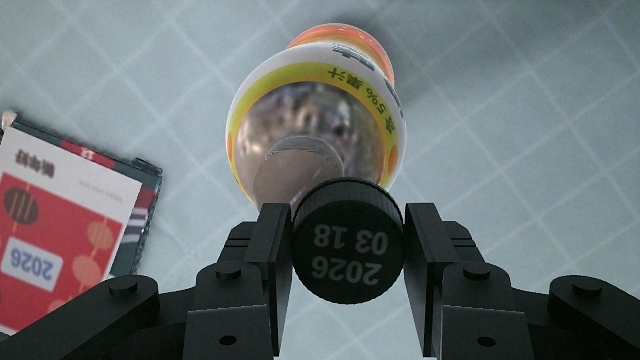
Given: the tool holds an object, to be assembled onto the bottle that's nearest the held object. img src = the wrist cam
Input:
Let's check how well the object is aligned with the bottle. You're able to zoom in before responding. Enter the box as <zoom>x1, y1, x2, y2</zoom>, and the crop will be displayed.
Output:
<zoom>200, 30, 530, 360</zoom>
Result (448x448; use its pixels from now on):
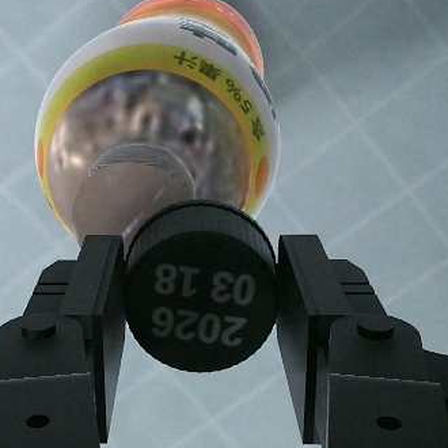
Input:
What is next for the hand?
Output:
Swing the object's back end 3° to the left, pivoting on its leading end. Shift the object 15.8 mm to the left and 5.1 mm toward the viewer. Then push it straight on.
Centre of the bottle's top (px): [131, 221]
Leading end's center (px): [200, 270]
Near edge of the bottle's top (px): [142, 163]
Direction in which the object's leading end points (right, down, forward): [0.03, -0.31, 0.95]
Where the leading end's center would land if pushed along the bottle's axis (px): [201, 259]
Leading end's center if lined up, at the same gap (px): [127, 231]
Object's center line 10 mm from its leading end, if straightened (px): [198, 290]
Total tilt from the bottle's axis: 3°
